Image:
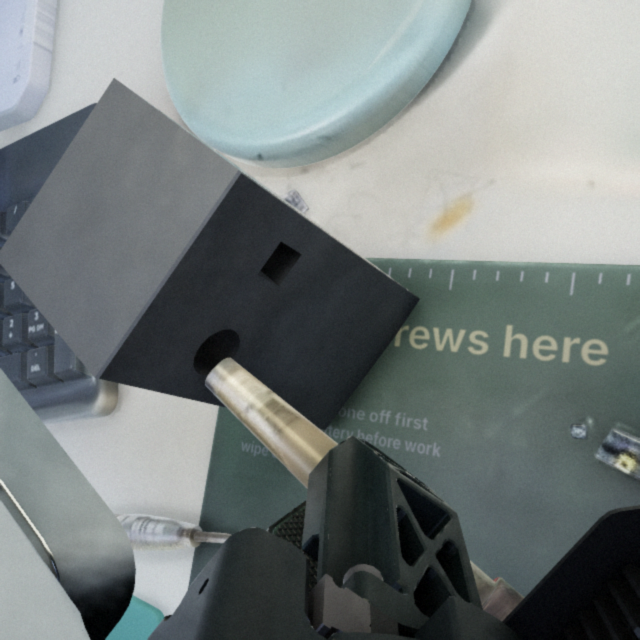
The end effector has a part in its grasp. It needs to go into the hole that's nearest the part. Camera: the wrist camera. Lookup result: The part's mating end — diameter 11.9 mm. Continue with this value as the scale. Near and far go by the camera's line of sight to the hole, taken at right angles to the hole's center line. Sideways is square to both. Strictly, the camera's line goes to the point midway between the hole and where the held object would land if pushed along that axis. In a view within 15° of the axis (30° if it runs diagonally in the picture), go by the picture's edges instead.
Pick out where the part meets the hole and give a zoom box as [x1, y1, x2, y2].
[100, 280, 340, 520]
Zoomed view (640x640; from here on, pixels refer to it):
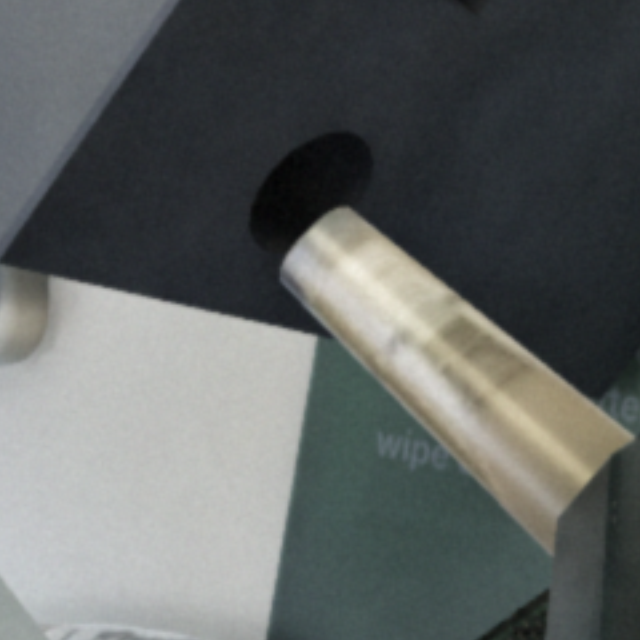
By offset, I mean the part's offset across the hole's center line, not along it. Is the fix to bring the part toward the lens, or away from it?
Away from the lens, 4.9 mm.
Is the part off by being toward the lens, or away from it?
Toward the lens, 4.9 mm.
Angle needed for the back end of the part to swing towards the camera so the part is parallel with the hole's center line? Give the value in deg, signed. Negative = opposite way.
18
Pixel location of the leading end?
(313, 243)
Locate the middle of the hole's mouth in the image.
(312, 193)
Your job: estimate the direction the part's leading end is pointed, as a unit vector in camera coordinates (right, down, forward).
[-0.74, -0.63, 0.23]
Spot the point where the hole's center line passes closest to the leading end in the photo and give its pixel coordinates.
(359, 239)
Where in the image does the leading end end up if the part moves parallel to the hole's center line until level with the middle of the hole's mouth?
(266, 195)
